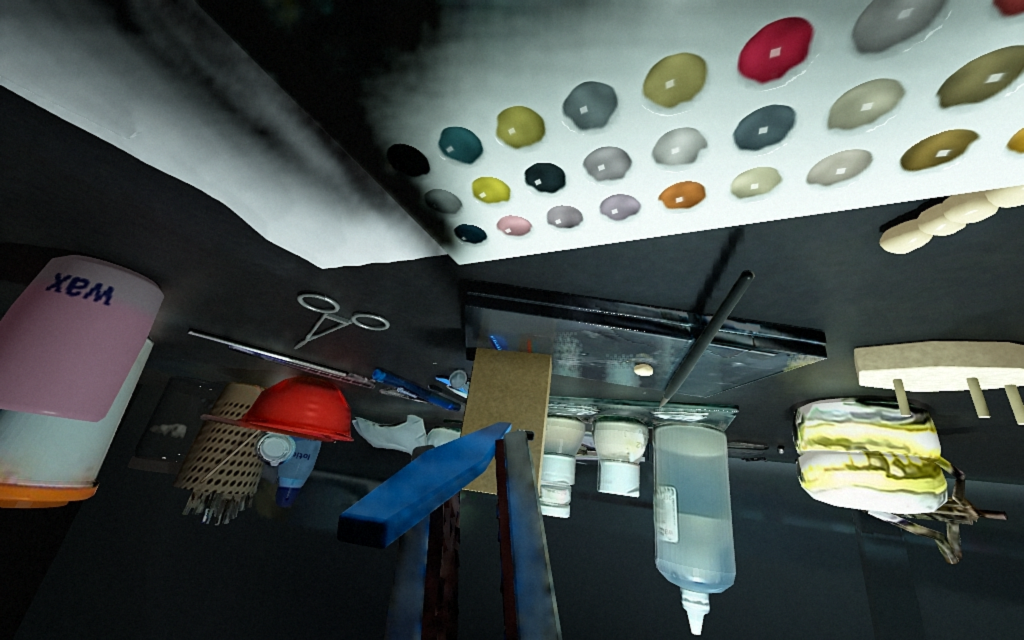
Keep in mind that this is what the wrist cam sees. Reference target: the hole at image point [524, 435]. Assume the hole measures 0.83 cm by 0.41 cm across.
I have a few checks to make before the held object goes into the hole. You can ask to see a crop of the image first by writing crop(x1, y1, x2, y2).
crop(460, 370, 560, 470)
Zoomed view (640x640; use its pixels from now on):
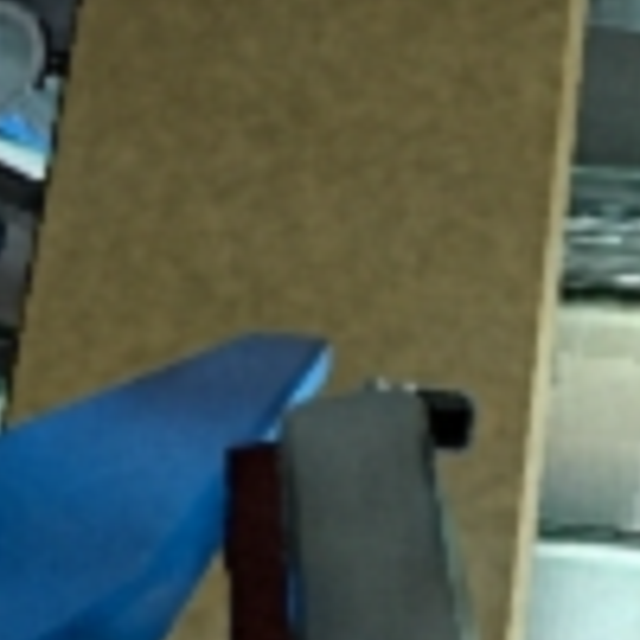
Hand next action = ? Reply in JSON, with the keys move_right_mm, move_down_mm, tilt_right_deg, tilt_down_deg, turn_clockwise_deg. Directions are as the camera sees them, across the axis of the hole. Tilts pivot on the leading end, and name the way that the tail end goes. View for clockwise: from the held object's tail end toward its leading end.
{"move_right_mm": 7.8, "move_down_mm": 2.9, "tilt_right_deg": -1, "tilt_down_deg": -12, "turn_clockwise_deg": 4}
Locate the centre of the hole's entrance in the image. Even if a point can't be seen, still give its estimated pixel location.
[413, 416]
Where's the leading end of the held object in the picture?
[286, 352]
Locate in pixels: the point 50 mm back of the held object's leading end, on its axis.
[183, 424]
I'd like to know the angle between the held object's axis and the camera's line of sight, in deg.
7.0 degrees
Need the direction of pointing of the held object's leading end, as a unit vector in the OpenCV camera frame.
[0.08, 0.20, 0.98]
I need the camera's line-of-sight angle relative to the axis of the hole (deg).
8.1 degrees
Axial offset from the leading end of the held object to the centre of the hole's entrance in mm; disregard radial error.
Unclear from nearly end-on: about 0 to 17 mm. A look from the side would settle it.
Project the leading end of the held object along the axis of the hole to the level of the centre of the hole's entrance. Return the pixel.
[307, 377]
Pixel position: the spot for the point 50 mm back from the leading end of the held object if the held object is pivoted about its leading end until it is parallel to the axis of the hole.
[163, 205]
